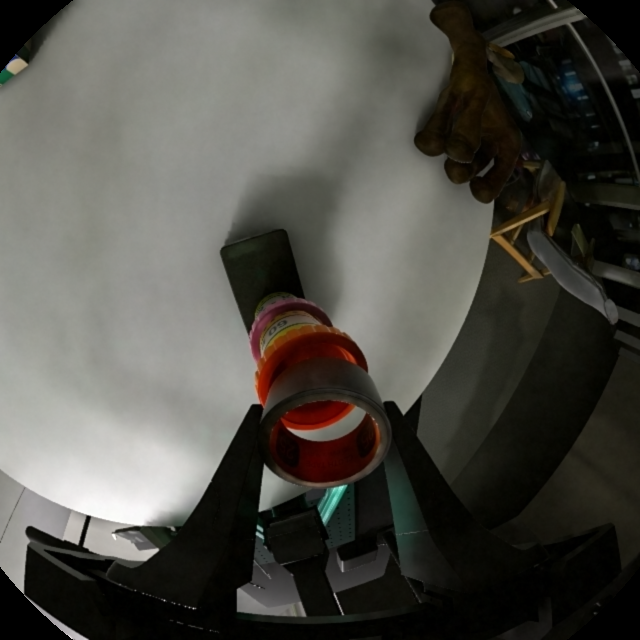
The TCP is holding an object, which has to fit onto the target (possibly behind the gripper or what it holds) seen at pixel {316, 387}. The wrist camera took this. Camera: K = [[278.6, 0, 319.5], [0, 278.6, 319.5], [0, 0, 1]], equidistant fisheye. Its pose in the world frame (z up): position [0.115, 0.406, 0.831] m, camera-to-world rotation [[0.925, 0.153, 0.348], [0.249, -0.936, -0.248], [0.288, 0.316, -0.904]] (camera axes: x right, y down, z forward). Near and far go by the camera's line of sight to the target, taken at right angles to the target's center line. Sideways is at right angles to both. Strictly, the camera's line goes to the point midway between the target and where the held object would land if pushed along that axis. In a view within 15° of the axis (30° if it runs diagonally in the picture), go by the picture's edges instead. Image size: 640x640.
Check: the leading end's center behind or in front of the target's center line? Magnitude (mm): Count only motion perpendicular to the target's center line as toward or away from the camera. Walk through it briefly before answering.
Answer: Leading end at [322, 406], target at [316, 387]
Gap along the axis ≈ 7.3 mm
Pushed straight on, it lands at [317, 397]
Its miss has a component of 9.3 px away from the viewer
Scale that way ≈ 1.83 px/mm
Offset = 9.3 / 1.83 = 5.1 mm
So: Behind, 5.1 mm

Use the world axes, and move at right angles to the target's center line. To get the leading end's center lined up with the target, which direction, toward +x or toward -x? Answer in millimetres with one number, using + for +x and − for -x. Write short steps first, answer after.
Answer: Move to the right ≈ 1.3 mm, along [0.80, 0.60, 0.00]
Move away from the viewer ≈ -5.1 mm, along [0.60, -0.80, 0.00]
x: 1.3 × 0.8 + -5.1 × 0.6 = -2.0 mm
So: -2.0

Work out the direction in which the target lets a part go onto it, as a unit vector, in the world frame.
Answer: [0.00, 0.00, -1.00]

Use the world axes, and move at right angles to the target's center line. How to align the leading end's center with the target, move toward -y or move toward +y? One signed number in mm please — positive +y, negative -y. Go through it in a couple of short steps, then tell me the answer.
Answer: Move to the right ≈ 1.3 mm, along [0.80, 0.60, 0.00]
Move away from the viewer ≈ -5.1 mm, along [0.60, -0.80, 0.00]
y: 1.3 × 0.6 + -5.1 × -0.8 = 4.9 mm
So: 4.9

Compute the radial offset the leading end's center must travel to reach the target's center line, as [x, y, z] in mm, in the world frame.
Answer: [-2.0, 4.8, 0.0]

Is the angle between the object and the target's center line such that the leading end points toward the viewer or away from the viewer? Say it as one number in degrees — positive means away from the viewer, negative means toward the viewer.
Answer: 10

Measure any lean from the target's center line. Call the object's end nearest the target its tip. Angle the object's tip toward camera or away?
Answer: toward

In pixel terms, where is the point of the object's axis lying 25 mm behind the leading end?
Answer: [325, 445]

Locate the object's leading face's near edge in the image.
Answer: [300, 359]

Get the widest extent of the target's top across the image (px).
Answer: 115 px

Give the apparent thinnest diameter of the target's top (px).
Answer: 93 px

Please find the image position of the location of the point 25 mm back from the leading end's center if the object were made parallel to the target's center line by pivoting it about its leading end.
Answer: [344, 447]
